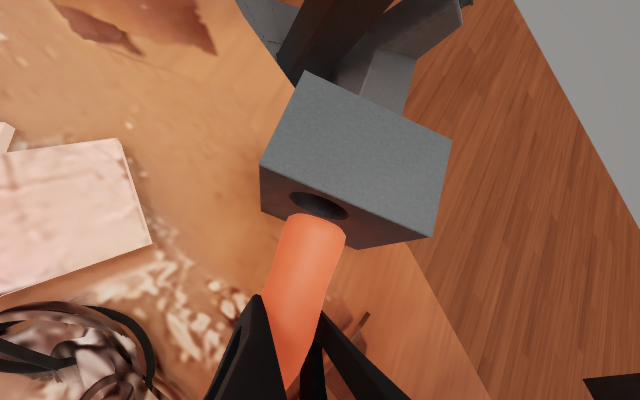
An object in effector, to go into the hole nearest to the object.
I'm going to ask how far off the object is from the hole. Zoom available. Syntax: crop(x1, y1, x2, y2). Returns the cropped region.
crop(180, 150, 420, 390)
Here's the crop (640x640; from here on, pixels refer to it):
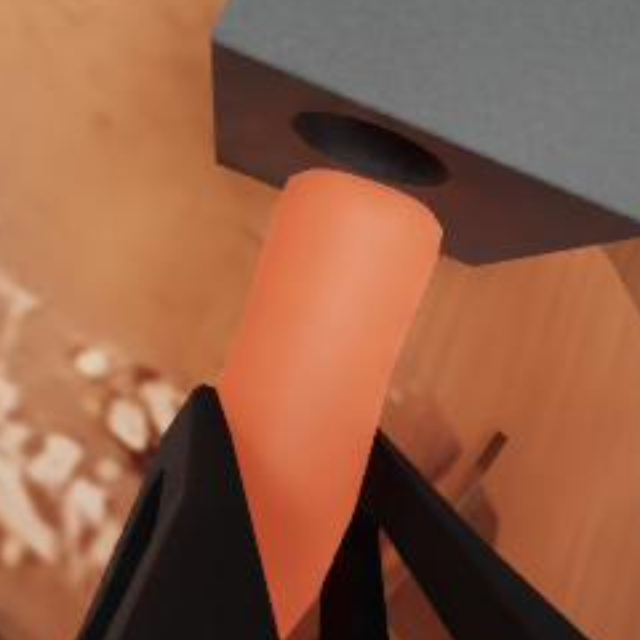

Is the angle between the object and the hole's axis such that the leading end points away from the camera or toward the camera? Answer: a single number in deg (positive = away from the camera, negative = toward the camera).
0

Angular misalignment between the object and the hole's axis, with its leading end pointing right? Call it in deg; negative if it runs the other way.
-1

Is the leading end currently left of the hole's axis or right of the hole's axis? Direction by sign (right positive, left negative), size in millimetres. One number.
+3.0

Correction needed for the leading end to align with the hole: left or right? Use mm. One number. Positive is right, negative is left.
-3.0

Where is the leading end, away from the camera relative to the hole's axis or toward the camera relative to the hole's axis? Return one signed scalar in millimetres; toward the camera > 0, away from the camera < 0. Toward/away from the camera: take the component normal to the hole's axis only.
-1.6

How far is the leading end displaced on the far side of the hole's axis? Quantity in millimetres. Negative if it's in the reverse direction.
+1.6

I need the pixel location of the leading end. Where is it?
(368, 196)

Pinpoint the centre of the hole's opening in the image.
(369, 151)

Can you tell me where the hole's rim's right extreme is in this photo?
(448, 181)

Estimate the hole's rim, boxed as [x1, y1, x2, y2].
[290, 110, 450, 186]

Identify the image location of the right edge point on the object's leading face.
(440, 222)

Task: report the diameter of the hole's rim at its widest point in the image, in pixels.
169 px

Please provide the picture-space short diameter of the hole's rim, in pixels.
49 px

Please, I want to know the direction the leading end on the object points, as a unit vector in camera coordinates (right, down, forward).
[0.32, -0.90, 0.31]

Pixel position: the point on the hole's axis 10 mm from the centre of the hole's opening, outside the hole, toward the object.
(352, 196)

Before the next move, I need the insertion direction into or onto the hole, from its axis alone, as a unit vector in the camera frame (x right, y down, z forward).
[0.34, -0.89, 0.31]

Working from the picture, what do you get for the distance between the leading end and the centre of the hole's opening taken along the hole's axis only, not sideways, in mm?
8.7 mm

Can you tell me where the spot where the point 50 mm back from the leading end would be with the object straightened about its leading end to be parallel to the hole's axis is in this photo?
(274, 450)

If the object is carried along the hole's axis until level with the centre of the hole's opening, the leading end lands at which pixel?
(382, 158)
